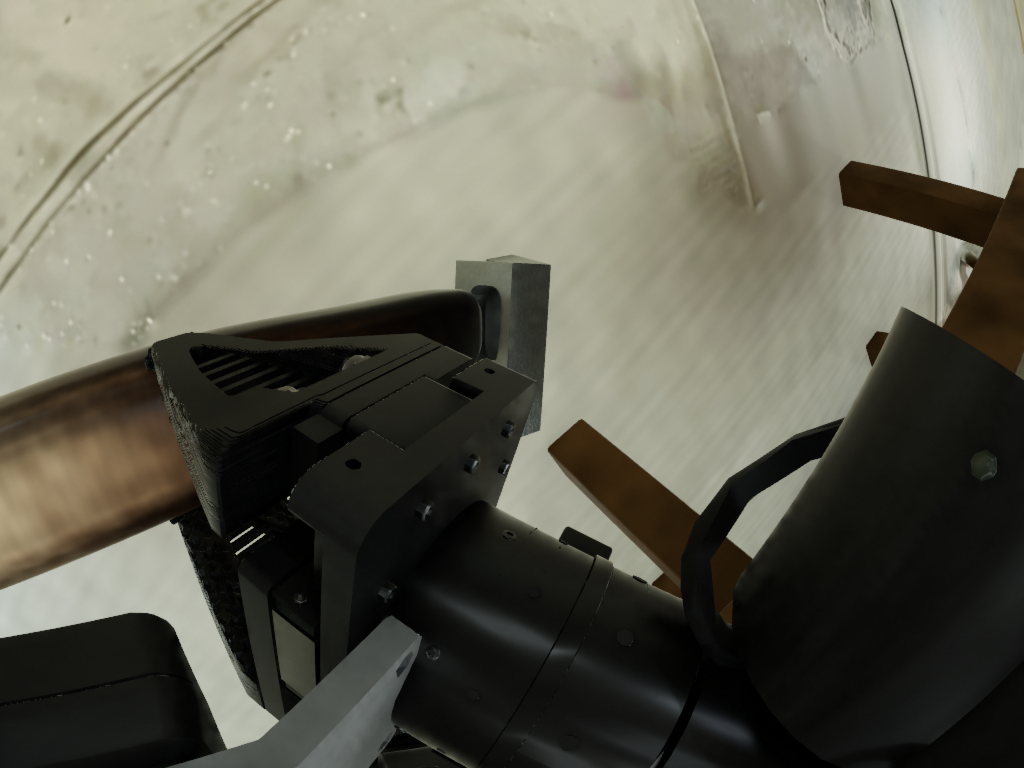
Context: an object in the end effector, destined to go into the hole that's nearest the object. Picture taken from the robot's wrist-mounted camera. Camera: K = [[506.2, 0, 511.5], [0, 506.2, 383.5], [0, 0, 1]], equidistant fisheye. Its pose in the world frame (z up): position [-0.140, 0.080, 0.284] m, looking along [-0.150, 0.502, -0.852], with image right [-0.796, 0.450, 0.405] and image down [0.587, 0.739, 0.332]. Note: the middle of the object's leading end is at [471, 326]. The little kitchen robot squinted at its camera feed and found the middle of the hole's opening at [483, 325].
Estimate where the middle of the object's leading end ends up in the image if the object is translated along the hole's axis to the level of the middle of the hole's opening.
[486, 324]
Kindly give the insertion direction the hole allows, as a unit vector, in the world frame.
[-0.72, 0.56, -0.40]
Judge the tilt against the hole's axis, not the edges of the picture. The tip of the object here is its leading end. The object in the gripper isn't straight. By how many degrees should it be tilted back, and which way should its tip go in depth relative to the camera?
7.3°, tip toward the camera
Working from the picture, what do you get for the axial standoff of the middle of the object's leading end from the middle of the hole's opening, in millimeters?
10.5 mm
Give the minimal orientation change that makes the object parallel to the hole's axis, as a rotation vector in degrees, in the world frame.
[7, 6, -5]
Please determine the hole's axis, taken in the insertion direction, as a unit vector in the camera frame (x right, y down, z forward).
[0.66, -0.15, 0.73]
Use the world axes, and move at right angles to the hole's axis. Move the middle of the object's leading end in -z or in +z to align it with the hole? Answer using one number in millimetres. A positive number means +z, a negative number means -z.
-1.9
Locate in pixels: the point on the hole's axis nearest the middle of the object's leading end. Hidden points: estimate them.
[468, 326]
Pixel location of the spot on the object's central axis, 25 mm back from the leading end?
[438, 336]
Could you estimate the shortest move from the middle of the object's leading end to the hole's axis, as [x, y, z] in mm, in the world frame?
[1.1, 0.1, -1.9]
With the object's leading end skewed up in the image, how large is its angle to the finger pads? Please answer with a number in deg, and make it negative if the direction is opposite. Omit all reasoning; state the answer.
2.2
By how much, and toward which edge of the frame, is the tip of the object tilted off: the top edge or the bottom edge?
7.8° toward the top edge
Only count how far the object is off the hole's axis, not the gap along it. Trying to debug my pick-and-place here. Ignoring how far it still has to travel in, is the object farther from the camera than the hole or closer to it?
Closer
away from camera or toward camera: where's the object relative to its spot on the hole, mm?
toward camera, 2.2 mm
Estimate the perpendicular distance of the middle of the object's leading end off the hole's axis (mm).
2.2 mm
